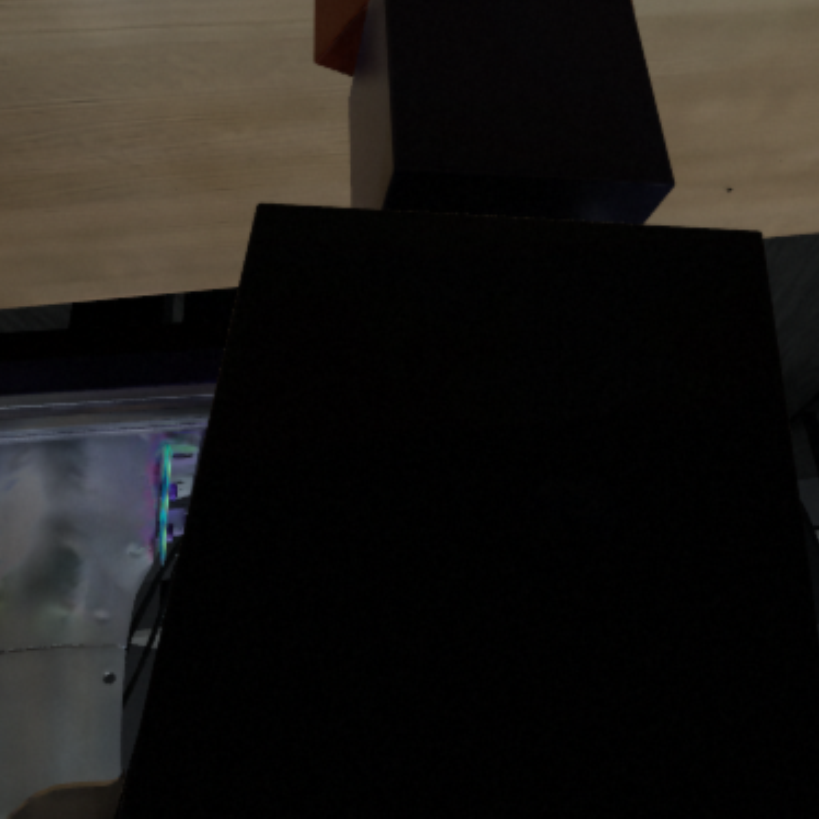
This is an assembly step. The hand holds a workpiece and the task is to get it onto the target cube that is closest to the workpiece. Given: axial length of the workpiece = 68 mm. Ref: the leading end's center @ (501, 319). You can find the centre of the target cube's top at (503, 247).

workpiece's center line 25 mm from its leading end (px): (495, 477)
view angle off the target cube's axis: 64°
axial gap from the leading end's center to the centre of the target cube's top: 19.9 mm
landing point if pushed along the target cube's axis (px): (489, 211)
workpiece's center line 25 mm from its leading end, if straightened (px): (519, 478)
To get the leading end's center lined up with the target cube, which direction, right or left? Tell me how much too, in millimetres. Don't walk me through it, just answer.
1.7 mm right
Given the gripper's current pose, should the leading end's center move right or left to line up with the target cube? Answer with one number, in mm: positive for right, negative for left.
1.7
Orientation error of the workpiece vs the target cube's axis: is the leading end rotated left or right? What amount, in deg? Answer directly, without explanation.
8° right
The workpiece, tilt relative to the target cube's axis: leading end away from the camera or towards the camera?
away
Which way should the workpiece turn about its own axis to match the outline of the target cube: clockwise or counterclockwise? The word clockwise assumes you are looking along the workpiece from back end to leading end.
clockwise
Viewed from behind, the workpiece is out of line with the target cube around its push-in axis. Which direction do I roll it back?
Clockwise
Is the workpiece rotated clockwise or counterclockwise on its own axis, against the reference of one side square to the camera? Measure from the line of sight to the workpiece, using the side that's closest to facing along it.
clockwise
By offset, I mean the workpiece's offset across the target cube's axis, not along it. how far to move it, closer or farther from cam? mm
farther, 14.5 mm
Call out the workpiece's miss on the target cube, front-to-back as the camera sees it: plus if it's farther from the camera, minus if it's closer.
-14.5 mm
